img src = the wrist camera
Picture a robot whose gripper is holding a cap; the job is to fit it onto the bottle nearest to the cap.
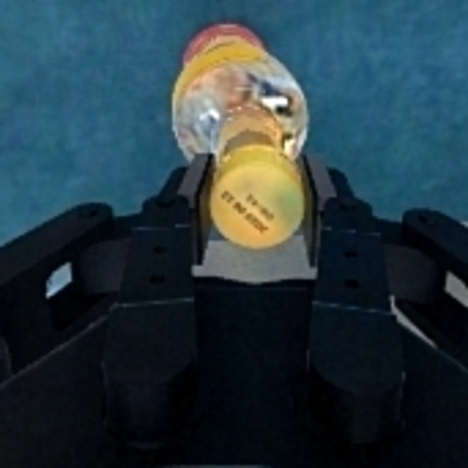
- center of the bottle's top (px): [250, 156]
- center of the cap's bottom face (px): [257, 185]
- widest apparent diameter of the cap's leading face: 89 px
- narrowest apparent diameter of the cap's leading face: 81 px
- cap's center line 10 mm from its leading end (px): [256, 198]
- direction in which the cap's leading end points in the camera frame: [0.05, -0.30, 0.95]

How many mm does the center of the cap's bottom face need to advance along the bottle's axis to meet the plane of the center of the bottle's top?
Unclear at this size: about 9 to 27 mm. A closer look would help.
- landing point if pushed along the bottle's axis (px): [251, 163]

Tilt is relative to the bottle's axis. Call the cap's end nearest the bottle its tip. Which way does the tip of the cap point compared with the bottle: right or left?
Right

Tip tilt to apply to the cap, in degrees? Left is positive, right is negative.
+7°

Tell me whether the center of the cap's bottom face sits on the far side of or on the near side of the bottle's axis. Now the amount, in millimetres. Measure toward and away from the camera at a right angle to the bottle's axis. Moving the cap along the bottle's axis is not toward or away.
2.8 mm to the far side
